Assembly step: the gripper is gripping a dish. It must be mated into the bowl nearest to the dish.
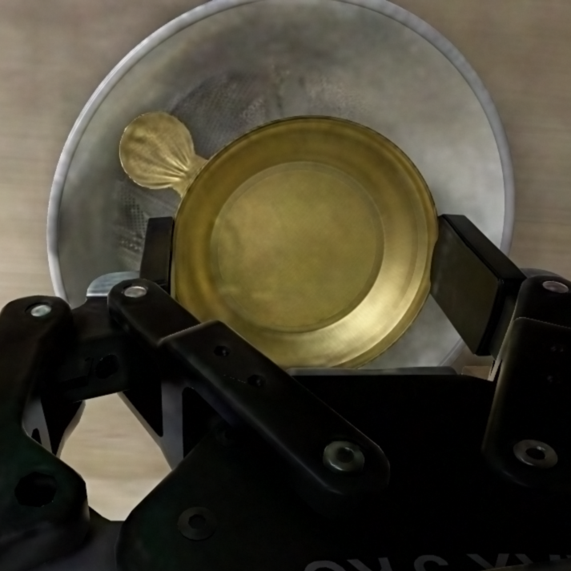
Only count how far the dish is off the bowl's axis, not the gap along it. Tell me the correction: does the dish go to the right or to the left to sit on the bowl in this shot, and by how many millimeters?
To the left, 1.2 millimeters
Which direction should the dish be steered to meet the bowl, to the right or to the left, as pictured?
It should be steered to the left.
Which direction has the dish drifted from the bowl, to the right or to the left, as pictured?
It has drifted to the right.
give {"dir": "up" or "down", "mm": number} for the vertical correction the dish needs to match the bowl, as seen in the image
{"dir": "down", "mm": 1.6}
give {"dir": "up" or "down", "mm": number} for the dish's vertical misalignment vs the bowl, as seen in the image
{"dir": "up", "mm": 1.6}
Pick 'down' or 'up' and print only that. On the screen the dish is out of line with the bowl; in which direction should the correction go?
down
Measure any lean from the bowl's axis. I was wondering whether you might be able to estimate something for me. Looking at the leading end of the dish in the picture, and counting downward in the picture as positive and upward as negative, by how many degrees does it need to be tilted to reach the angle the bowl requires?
-4°
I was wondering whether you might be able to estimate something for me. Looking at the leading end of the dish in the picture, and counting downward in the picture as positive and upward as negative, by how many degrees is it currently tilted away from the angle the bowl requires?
+4°
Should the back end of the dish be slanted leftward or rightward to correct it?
It should be slanted rightward.
